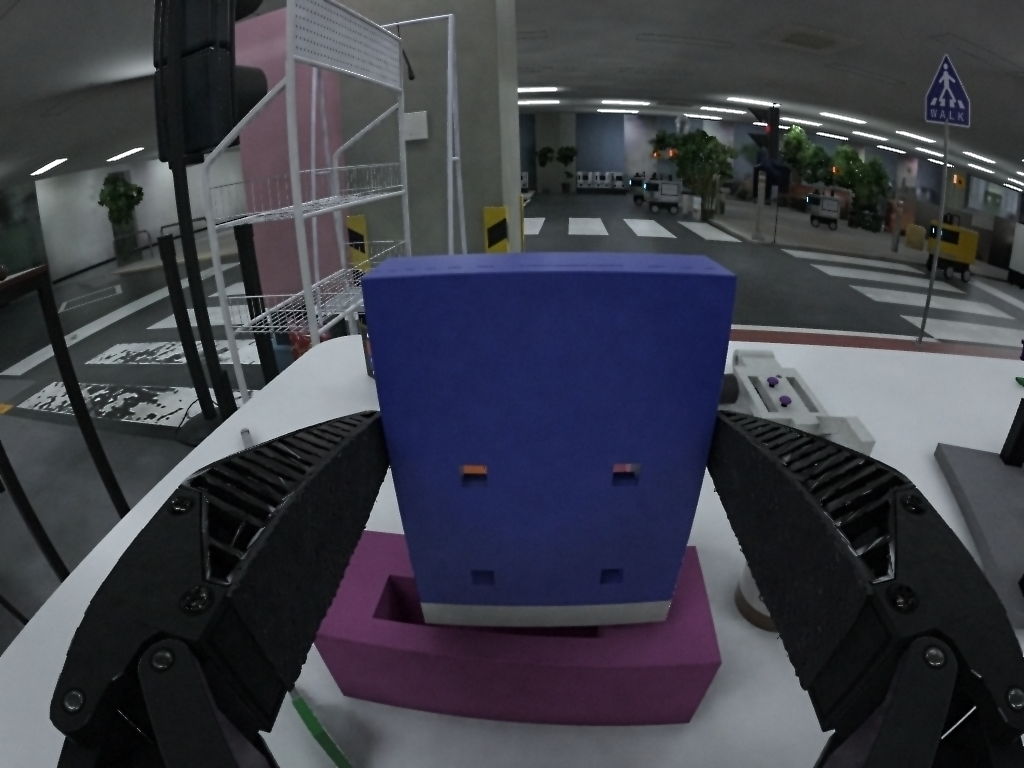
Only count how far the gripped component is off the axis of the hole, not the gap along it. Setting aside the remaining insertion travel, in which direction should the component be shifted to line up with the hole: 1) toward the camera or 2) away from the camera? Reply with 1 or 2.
2
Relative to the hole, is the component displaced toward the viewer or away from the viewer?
Toward the viewer
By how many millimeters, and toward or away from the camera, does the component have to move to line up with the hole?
2 mm away from the camera.
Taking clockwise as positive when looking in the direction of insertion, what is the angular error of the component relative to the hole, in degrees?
-4°
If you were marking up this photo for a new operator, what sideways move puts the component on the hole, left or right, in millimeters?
Left, 19 mm
